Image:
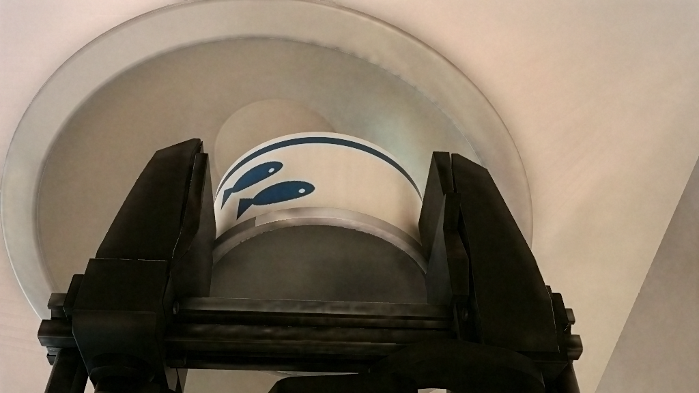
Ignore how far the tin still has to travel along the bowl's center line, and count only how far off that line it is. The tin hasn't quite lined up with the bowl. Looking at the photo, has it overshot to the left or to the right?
It has overshot to the right.
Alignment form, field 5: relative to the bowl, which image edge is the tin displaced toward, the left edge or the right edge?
Right edge
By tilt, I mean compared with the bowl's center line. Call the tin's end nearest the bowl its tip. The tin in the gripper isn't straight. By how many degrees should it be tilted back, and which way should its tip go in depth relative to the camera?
12°, tip away from the camera
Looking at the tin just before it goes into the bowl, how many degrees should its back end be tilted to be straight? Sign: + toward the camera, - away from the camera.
+12°
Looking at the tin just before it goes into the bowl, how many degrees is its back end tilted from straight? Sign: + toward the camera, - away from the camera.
-12°
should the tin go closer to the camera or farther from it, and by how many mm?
farther from the camera, 22.4 mm
